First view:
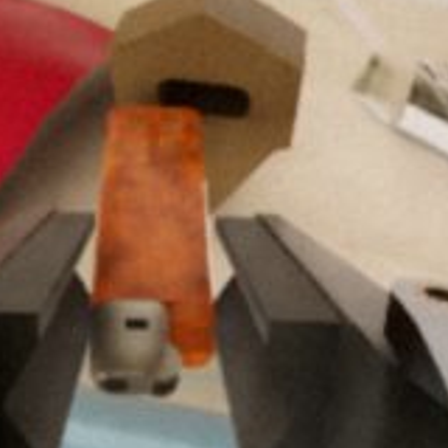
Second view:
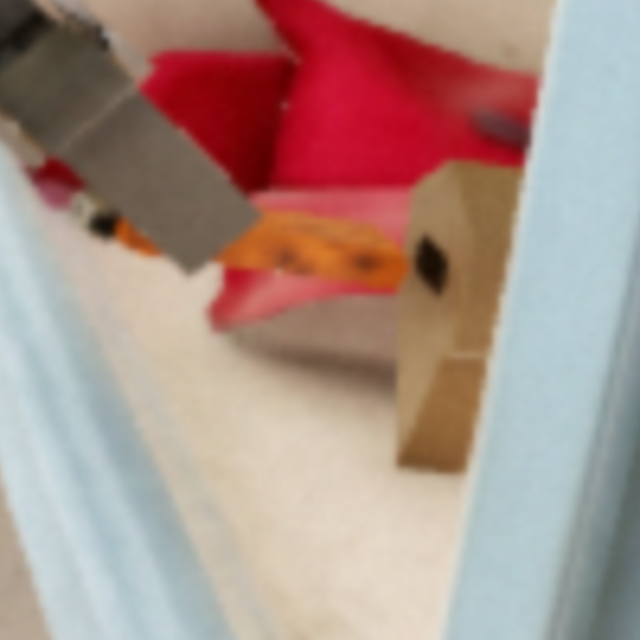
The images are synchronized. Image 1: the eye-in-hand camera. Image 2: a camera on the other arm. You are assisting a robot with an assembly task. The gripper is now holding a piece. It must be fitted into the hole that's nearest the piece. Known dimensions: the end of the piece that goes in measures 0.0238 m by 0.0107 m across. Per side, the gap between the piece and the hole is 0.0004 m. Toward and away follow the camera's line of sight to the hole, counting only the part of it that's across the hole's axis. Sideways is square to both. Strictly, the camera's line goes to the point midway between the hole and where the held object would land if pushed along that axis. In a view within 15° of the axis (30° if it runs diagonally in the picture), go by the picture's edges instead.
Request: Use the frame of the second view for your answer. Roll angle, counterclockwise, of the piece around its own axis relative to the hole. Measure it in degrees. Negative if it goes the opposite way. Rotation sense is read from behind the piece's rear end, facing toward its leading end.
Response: -5

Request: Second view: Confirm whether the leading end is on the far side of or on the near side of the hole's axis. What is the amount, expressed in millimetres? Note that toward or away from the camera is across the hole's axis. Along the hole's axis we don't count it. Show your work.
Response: The second view: leading end at [385, 257], hole at [431, 265]
The first view: leading end at [154, 120], hole at [203, 98]
Let g be the gap along the axis, d the offset away from the second view's camera, and s the offset downward in the second view
s ≈ -0.8 mm
In the second view it looks 11.0 mm out along the axis: 0.95 g + 0.3 d = 11.0
In the first view it looks -10.9 mm across the axis (right is positive): -0.88 d + 0.47 s = -10.9
Solving: g = 7.8 mm, d = 12.0 mm
=> Far side, 12.0 mm

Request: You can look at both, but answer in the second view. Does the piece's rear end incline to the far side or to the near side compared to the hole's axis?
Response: Near side

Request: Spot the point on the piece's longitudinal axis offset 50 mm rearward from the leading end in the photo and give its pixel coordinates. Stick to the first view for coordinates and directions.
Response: [152, 267]

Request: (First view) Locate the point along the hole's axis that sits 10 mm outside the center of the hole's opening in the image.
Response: [196, 124]

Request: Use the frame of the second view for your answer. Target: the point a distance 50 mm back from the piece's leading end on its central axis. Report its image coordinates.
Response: [196, 229]

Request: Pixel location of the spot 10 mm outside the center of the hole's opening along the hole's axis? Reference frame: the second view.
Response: [390, 260]

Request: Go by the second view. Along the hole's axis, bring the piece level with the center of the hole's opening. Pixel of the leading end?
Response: [416, 260]

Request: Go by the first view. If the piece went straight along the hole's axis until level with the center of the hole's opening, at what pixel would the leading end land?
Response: [160, 101]

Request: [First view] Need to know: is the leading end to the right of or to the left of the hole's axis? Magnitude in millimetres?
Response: Left, 10.7 mm

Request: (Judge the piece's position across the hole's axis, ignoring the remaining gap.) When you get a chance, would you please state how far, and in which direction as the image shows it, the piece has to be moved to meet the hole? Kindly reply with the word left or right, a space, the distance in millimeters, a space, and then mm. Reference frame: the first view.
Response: right 10.7 mm
